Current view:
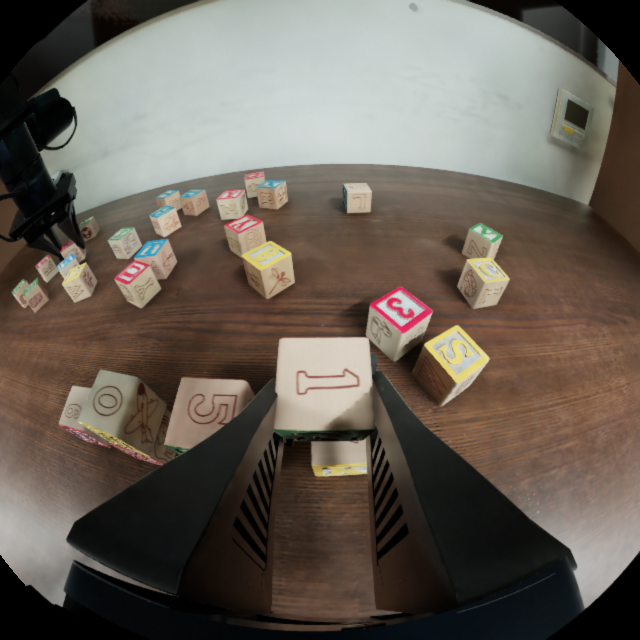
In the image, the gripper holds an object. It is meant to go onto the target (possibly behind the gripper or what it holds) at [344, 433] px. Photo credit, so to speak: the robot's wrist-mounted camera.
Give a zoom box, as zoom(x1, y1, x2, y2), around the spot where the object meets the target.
zoom(240, 300, 420, 480)
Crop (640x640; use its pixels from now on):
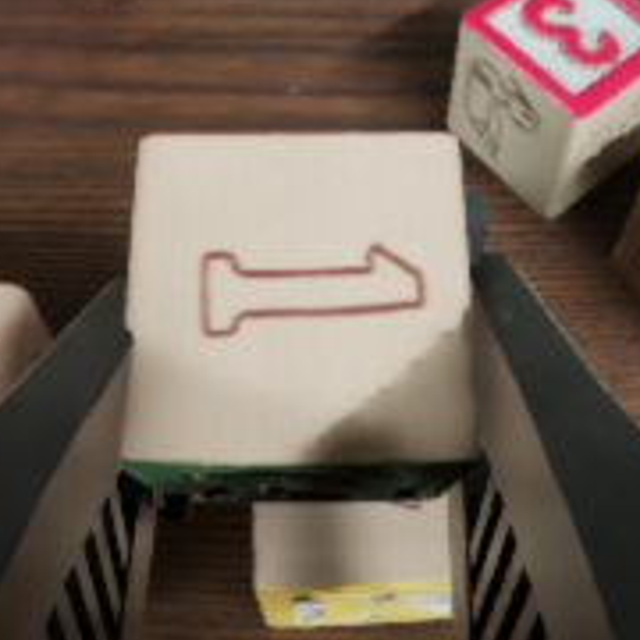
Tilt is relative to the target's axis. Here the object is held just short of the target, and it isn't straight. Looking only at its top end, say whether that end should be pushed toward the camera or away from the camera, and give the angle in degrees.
Away from the camera, 11°
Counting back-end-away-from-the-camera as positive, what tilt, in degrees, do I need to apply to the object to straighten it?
11 degrees
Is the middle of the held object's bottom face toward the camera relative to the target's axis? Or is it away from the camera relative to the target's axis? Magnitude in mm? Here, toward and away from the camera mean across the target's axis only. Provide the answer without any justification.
away, 5.8 mm
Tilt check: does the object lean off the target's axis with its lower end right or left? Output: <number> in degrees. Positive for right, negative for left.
-1
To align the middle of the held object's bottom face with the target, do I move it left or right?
right
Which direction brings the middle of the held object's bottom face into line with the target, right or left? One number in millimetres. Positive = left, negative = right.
-8.7
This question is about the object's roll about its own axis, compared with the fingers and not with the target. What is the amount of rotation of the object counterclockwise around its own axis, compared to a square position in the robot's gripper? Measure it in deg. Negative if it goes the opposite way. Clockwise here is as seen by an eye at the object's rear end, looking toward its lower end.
-1
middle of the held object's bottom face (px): [301, 371]
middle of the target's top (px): [372, 473]
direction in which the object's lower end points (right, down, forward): [0.03, 0.52, 0.86]
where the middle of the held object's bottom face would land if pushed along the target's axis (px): [304, 429]
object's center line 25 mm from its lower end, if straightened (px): [295, 258]
